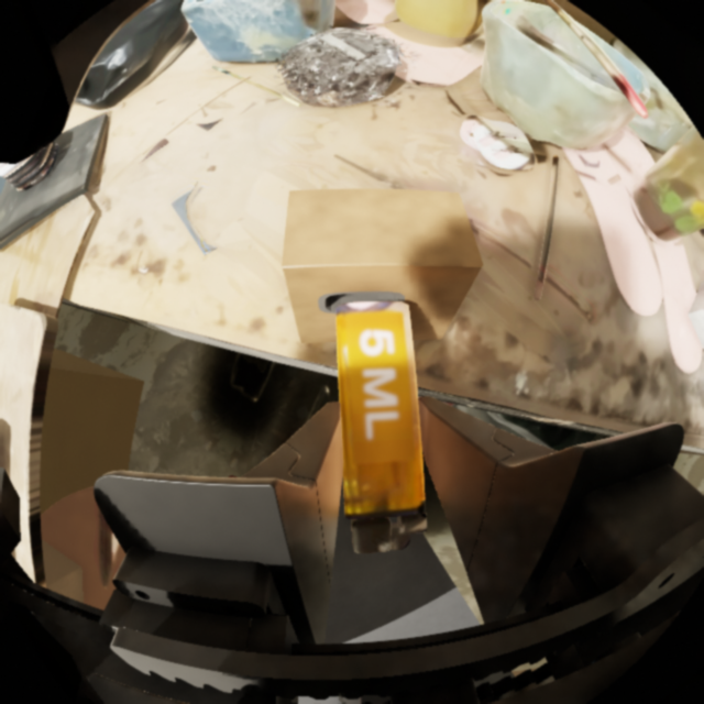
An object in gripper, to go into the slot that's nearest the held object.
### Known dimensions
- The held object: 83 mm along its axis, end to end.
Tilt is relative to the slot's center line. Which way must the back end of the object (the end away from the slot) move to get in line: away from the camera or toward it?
Toward it

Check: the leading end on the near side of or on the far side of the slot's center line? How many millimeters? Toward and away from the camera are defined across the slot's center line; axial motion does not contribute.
near side, 6.1 mm

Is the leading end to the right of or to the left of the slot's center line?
right

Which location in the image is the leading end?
[372, 307]

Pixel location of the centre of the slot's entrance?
[361, 302]

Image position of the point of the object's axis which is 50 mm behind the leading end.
[381, 450]

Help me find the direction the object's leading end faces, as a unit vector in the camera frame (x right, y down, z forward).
[-0.05, -0.96, 0.27]

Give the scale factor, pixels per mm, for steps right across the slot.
2.6

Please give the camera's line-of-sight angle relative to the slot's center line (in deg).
58°

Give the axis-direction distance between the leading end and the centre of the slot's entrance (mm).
5.8 mm

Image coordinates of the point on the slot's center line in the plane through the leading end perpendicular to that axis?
[362, 316]

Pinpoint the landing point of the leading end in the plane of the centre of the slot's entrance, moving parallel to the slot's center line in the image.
[370, 293]
